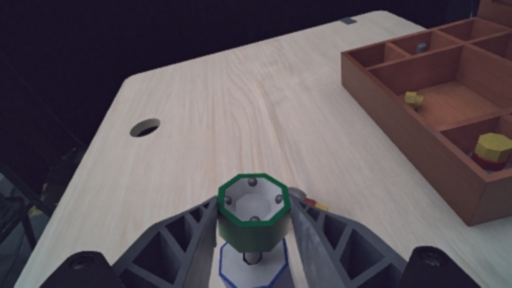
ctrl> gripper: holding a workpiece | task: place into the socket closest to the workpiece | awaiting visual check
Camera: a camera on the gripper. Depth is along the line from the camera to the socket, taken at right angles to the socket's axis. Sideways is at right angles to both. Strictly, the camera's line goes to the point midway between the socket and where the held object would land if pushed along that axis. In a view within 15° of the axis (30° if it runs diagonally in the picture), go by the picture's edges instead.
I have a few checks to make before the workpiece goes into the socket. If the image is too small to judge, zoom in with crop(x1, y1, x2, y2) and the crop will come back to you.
crop(180, 188, 280, 288)
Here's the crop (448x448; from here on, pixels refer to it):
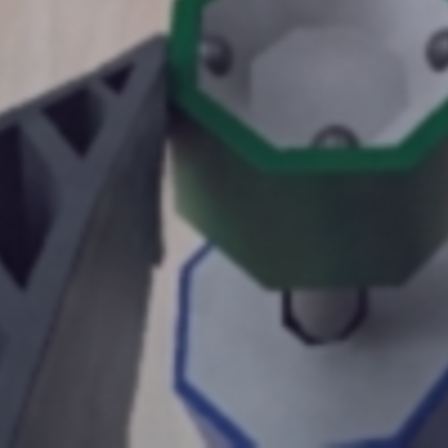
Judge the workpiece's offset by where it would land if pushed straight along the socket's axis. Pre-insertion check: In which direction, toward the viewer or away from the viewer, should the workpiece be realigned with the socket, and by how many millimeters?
Away from the viewer, 2.7 mm
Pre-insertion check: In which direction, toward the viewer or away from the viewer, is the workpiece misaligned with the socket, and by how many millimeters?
Toward the viewer, 2.7 mm
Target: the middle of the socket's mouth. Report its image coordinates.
[325, 301]
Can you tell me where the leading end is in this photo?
[324, 319]
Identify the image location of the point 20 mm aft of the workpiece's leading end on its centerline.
[326, 208]
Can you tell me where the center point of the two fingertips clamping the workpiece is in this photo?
[329, 106]
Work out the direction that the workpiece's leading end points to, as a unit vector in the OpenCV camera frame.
[-0.02, 0.81, 0.58]
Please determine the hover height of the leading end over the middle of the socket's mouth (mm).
1.3
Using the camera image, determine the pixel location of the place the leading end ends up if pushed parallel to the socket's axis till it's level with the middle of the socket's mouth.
[326, 324]
